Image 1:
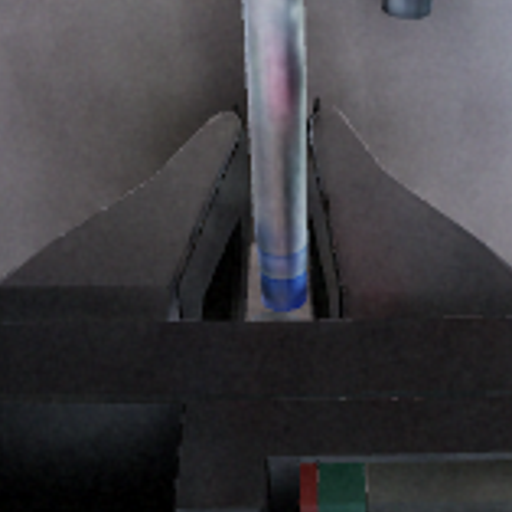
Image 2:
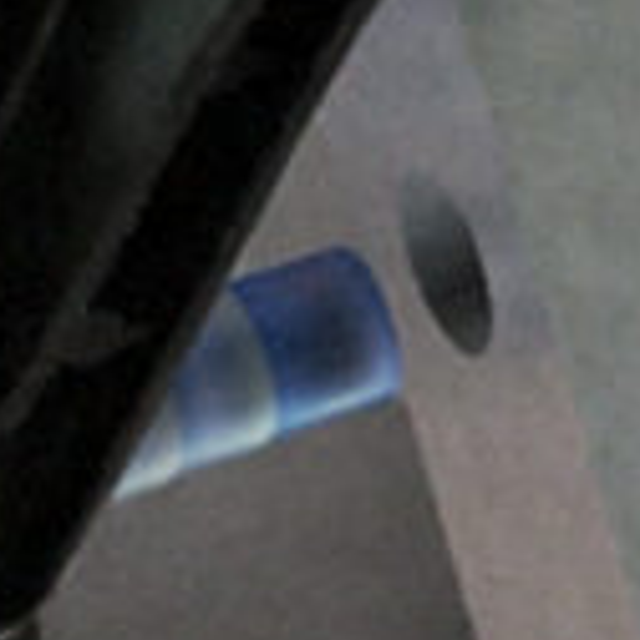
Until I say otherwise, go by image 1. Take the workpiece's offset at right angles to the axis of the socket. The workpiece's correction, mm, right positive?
-1.7 mm
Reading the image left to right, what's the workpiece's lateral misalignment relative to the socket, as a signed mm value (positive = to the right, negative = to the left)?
+1.7 mm
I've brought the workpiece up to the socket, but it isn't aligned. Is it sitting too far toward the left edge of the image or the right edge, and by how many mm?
The right edge, 1.7 mm
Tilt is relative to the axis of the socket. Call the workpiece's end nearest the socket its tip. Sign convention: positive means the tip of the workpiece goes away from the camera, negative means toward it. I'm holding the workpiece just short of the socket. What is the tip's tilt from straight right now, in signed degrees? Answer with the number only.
2
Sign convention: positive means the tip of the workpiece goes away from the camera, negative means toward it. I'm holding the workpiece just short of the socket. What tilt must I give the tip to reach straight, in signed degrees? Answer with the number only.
-2
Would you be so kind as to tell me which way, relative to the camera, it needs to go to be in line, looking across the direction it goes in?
Toward the camera
